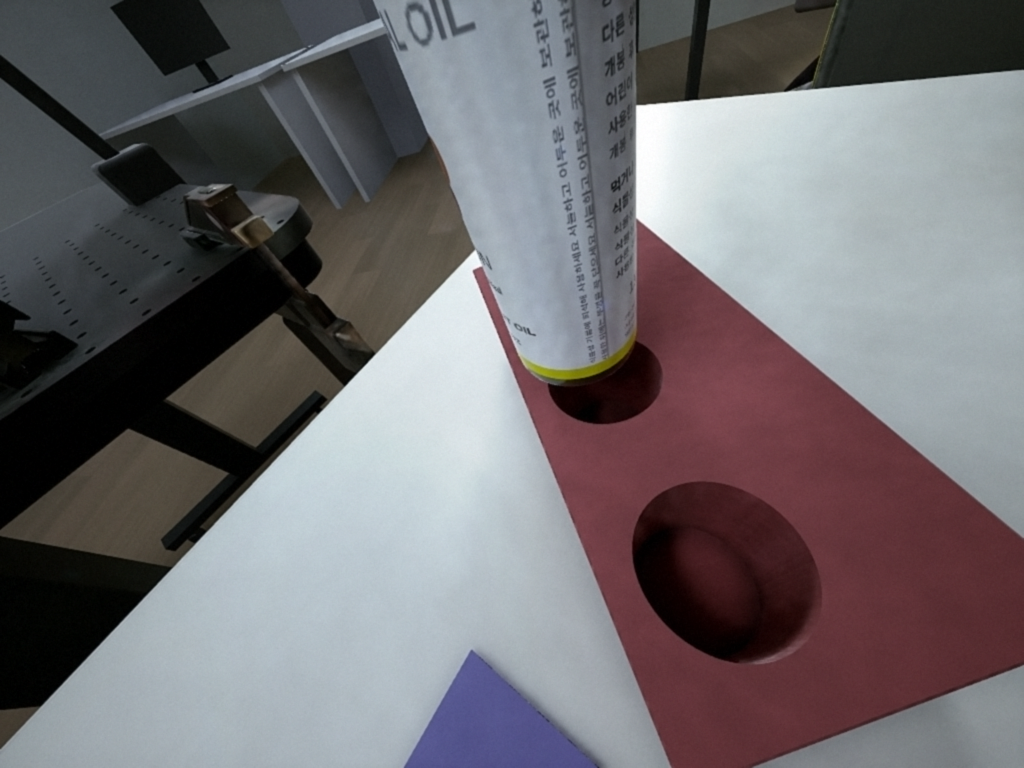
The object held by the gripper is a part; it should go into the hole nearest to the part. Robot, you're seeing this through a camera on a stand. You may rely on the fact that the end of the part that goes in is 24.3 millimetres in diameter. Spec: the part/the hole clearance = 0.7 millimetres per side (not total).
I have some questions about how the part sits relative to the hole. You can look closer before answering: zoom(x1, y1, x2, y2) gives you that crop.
zoom(430, 0, 1000, 570)
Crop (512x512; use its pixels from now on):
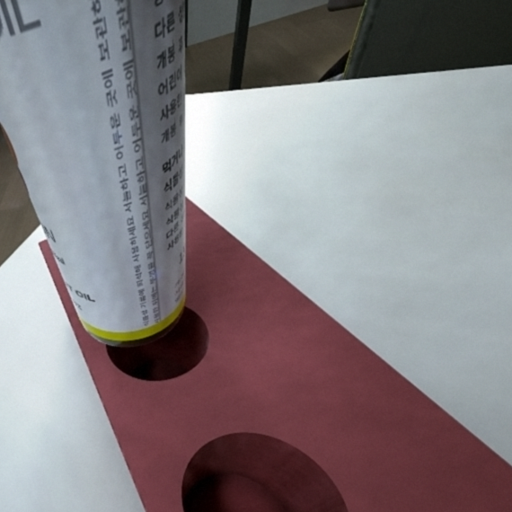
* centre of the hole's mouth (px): [155, 337]
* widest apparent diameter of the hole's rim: 104 px
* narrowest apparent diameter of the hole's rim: 79 px
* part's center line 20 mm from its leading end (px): [117, 235]
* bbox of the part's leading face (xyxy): [81, 273, 184, 350]
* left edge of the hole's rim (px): [105, 343]
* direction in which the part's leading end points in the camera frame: [0.26, 0.58, 0.77]
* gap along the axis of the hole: 0.0120 m
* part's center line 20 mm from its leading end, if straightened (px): [118, 235]
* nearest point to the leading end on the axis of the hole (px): [152, 306]

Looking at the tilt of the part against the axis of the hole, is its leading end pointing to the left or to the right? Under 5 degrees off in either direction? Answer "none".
none

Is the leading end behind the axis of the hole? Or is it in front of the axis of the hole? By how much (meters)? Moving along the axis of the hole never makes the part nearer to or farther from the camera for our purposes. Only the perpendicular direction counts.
0.0002 m behind

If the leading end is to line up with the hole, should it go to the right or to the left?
right

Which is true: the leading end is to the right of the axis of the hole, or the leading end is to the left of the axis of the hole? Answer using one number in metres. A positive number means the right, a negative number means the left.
-0.0049
